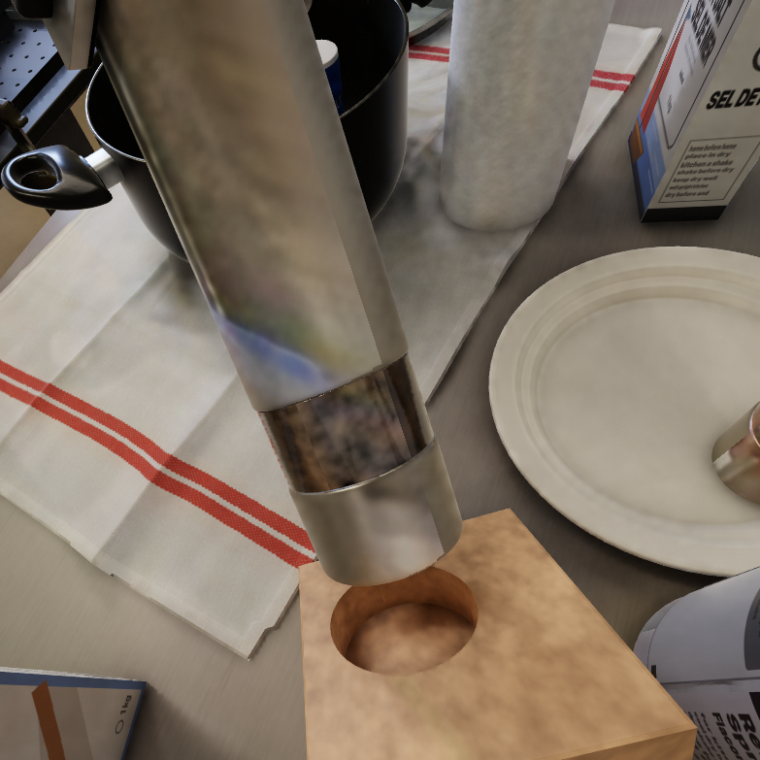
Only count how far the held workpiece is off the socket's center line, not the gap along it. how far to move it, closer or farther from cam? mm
closer, 8 mm
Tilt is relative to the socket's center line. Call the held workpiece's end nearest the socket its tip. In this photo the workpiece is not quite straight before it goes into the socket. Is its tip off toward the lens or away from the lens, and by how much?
Toward the lens, 9°
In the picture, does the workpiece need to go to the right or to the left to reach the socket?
It needs to go to the left.
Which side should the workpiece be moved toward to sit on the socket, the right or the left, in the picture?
left
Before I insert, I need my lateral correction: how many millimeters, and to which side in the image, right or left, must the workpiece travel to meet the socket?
3 mm, left
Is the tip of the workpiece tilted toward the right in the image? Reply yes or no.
yes
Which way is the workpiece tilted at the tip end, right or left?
Right
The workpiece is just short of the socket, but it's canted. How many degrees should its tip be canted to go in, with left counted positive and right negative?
+5°
